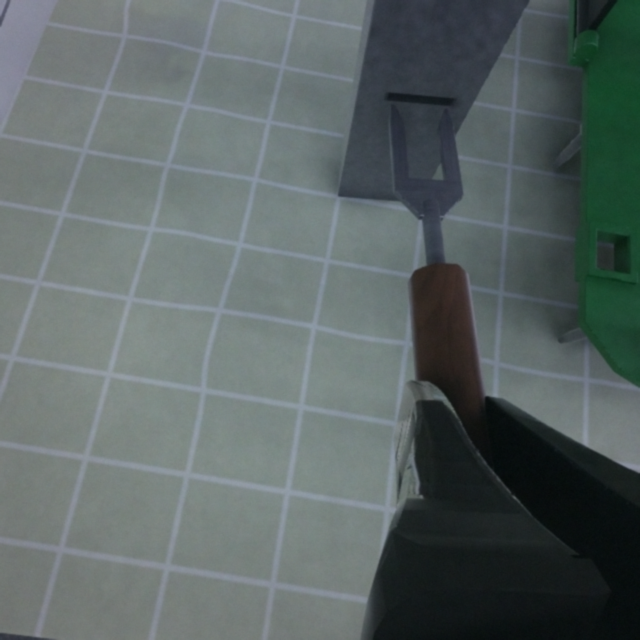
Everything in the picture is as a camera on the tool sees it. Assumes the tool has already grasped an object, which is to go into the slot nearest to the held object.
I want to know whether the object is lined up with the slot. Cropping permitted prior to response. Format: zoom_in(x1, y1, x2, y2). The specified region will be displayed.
zoom_in(290, 40, 620, 370)
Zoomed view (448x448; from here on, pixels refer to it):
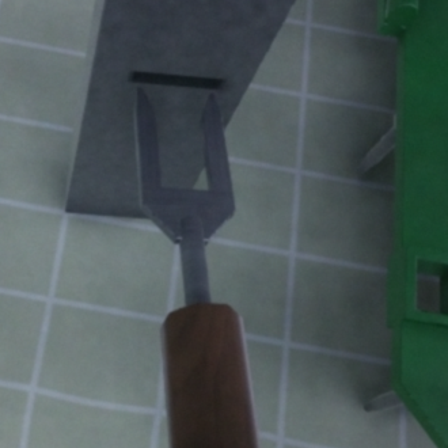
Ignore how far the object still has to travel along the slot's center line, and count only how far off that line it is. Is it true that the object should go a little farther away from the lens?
Yes
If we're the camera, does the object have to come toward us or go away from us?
away from us
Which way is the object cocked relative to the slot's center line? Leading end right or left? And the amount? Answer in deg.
Left, 4°
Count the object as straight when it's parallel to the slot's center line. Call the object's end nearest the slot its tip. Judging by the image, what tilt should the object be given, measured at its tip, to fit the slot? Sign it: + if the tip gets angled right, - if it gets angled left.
4°
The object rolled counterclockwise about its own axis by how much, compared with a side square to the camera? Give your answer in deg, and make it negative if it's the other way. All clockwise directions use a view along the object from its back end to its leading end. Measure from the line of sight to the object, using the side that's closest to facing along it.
-21
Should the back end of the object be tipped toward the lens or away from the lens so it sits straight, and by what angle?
Away from the lens, 9°
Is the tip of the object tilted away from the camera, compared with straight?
Yes
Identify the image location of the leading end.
x=175, y=93
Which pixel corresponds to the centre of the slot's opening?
x=176, y=80
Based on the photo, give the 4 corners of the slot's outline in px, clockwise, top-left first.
x=134, y=71, x=223, y=79, x=218, y=89, x=131, y=81
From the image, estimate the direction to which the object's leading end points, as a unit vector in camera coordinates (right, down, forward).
[0.01, -0.91, 0.42]
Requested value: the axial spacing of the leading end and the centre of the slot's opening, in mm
5.8 mm
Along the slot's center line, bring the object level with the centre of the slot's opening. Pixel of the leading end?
x=175, y=76
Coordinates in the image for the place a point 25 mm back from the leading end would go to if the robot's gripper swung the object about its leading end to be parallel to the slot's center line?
x=175, y=172
